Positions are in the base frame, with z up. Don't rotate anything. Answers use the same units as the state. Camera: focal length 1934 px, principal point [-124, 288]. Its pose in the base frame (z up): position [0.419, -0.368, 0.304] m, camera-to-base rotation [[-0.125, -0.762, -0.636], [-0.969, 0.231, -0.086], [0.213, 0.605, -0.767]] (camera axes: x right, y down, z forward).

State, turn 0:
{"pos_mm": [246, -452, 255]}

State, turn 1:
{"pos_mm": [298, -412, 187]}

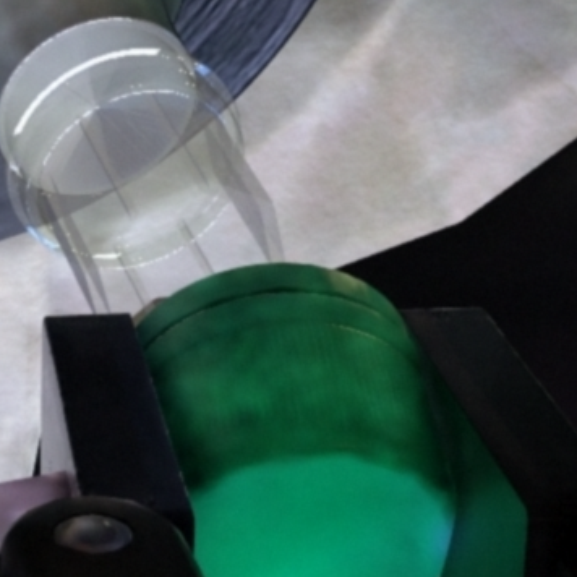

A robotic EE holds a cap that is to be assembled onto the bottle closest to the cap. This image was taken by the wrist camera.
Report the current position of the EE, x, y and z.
[298, -412, 187]
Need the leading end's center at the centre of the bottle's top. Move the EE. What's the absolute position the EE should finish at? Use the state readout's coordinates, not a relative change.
[290, -414, 162]
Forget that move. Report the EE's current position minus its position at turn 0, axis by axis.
[52, 40, -68]
